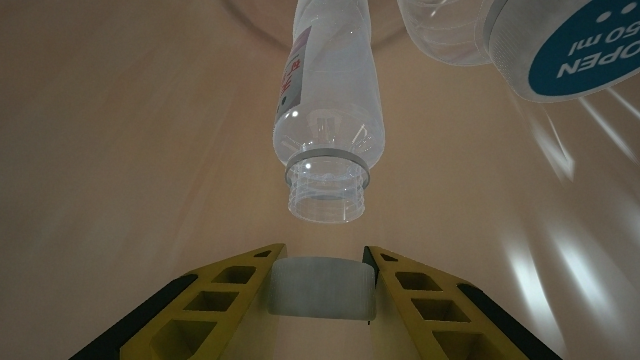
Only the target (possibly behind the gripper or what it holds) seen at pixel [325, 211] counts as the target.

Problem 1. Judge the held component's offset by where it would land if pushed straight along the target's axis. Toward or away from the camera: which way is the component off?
Away from the camera
